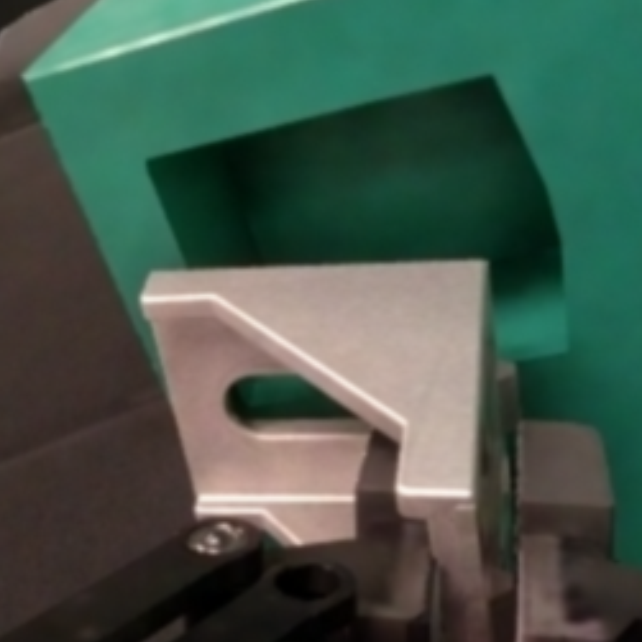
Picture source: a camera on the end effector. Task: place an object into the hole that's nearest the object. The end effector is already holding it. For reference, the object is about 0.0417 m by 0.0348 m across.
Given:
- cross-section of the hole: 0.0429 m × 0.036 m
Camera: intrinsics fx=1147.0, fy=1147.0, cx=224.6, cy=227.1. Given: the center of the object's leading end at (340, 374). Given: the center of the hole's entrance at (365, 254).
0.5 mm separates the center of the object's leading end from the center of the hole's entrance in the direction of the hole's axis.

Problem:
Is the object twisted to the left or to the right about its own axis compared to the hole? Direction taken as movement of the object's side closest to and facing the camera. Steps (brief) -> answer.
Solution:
Across its leading end, its midline runs from (201, 378) to (490, 370)
Matched to the hole, that would run from (207, 397) to (486, 350)
So it's rolled about 9° to the right
Final answer: Right
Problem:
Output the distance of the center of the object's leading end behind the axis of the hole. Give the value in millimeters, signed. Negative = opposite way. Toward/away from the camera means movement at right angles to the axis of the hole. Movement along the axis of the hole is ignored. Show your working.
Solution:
Leading end at (340, 374), hole at (365, 254)
Gap along the axis ≈ 0.5 mm
Pushed straight in, it lands at (340, 372)
Its miss has a component of 120.1 px away from the viewer
Scale that way ≈ 7.02 px/mm
Offset = 120.1 / 7.02 = 17.1 mm
Final answer: 17.1
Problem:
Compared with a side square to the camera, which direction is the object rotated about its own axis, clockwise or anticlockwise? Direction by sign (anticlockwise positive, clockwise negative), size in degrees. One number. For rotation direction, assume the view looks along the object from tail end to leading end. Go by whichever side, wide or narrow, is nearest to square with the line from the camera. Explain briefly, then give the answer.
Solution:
Across its leading end, its midline runs from (201, 378) to (490, 370)
Square to the camera, that would run from (199, 340) to (486, 410)
So it's rolled about 19° anticlockwise
Final answer: 19
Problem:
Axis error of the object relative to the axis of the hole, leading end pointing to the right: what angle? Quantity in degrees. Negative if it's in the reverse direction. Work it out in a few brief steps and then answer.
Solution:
Leading end at (340, 374)
20 mm back along its center line: (315, 484)
If it were straight, that would be at (316, 483)
The difference has a component of 0.7 px to the left
At about 9.37 px/mm, that's 0.7 / 9.37 = 0.1 mm
Its tail end leans asin(0.1 / 20) = 0° that way
Final answer: 0
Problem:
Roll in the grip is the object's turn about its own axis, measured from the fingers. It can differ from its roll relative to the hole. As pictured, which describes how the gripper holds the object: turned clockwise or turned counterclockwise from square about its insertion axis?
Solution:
It's held turned counterclockwise from square.
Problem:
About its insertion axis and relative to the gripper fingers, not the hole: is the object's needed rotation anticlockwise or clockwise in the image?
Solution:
clockwise
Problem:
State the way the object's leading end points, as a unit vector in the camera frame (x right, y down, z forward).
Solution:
[0.22, -0.48, 0.85]
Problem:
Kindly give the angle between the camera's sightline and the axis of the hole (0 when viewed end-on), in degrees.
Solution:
30 degrees
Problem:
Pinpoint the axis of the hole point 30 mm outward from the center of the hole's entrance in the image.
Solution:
(329, 413)
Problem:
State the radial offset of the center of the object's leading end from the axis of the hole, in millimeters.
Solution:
17.1 mm
